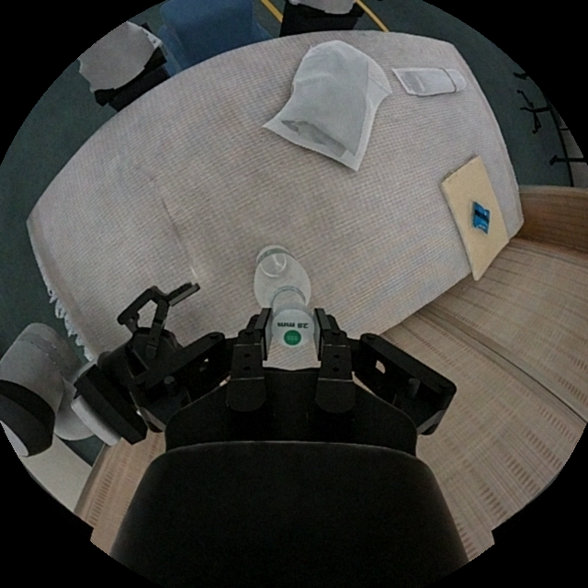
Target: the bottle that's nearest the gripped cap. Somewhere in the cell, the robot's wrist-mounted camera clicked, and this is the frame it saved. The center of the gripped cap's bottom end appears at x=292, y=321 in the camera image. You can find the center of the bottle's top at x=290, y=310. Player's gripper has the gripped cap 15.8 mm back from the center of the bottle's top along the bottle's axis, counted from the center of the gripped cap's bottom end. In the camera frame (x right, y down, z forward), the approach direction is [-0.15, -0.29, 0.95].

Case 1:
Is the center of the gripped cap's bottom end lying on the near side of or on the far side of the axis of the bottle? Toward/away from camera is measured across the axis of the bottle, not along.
far side
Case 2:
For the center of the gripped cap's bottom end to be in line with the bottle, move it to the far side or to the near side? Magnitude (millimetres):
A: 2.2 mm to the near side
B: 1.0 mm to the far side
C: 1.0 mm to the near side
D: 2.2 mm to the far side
A
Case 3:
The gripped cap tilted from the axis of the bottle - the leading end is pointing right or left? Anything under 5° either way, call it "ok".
right
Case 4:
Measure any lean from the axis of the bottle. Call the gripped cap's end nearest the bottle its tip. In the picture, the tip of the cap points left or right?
right
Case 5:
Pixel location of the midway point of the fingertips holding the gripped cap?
x=292, y=323
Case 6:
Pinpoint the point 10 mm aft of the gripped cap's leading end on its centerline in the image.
x=292, y=326
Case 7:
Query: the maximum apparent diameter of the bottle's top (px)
32
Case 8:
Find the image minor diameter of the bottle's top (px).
30
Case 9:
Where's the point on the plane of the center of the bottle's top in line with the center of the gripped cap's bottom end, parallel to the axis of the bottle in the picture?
x=290, y=313
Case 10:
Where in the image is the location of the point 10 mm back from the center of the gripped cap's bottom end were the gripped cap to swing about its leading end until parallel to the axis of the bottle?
x=294, y=326
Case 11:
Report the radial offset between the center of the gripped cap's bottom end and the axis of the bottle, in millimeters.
2.3
